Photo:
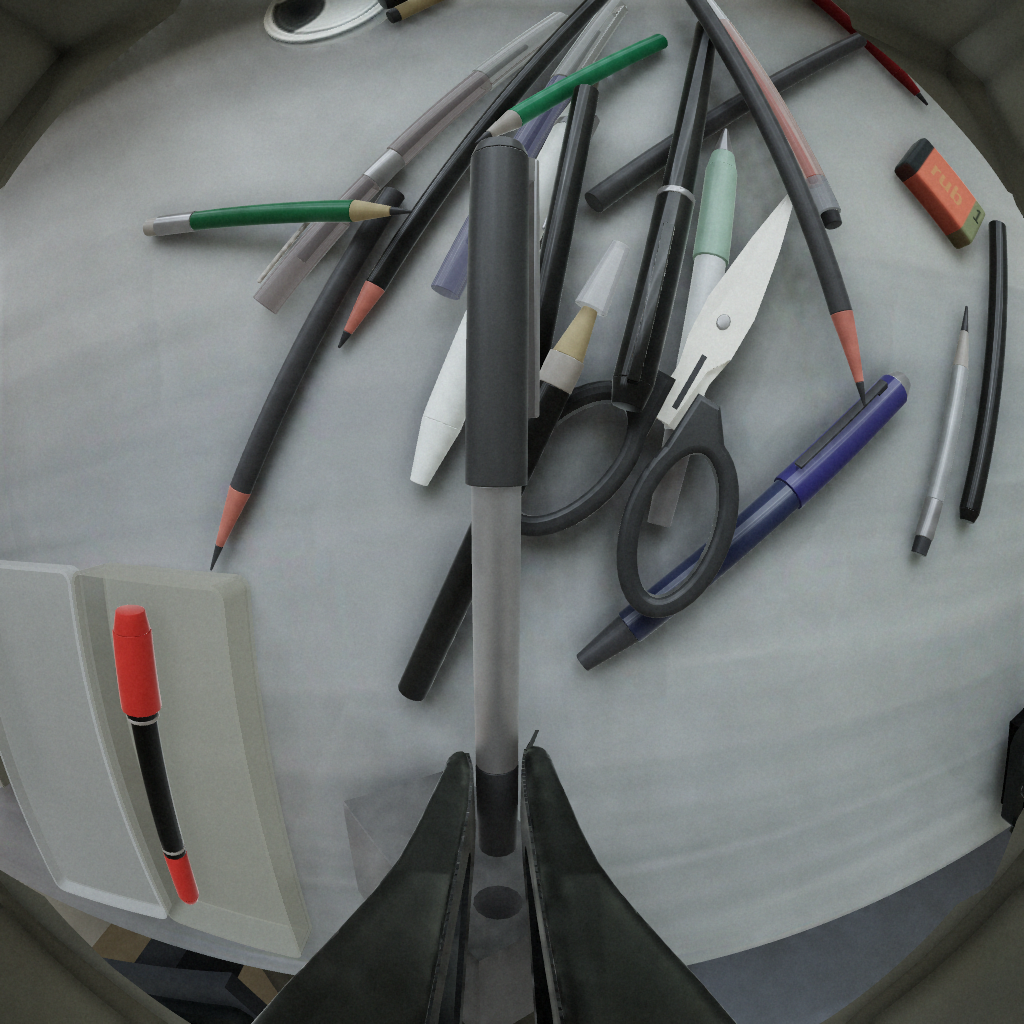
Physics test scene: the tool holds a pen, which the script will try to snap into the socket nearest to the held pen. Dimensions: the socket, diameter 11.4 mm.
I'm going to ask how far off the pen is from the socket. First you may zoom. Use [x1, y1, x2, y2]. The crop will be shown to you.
[400, 760, 630, 990]
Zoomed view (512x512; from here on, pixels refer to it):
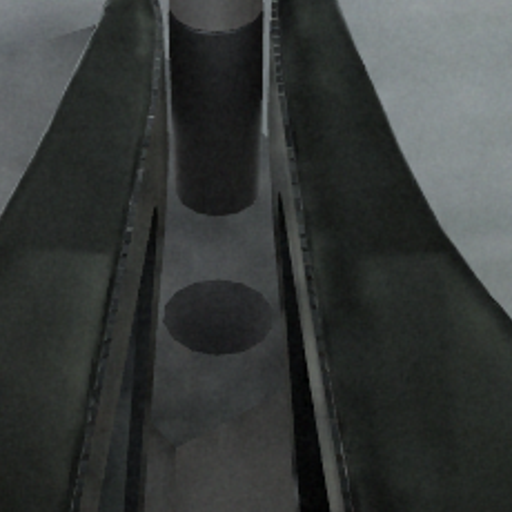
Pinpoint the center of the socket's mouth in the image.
(218, 316)
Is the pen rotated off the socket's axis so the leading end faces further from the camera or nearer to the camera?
further
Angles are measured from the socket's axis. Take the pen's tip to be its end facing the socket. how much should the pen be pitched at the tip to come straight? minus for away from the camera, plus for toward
+3.2°
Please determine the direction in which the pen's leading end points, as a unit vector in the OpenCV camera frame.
[-0.01, 0.99, 0.15]
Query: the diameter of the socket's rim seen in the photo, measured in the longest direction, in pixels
110
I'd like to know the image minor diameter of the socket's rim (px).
74
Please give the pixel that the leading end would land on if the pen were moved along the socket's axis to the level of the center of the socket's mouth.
(216, 290)
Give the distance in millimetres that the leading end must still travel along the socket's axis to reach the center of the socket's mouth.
15.8 mm
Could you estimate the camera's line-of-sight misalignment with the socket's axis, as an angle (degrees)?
41.6
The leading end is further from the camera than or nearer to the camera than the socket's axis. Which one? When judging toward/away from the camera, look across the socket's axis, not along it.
further
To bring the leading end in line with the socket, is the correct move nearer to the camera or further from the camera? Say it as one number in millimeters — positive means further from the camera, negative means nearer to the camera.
-3.9
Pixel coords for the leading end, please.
(217, 188)
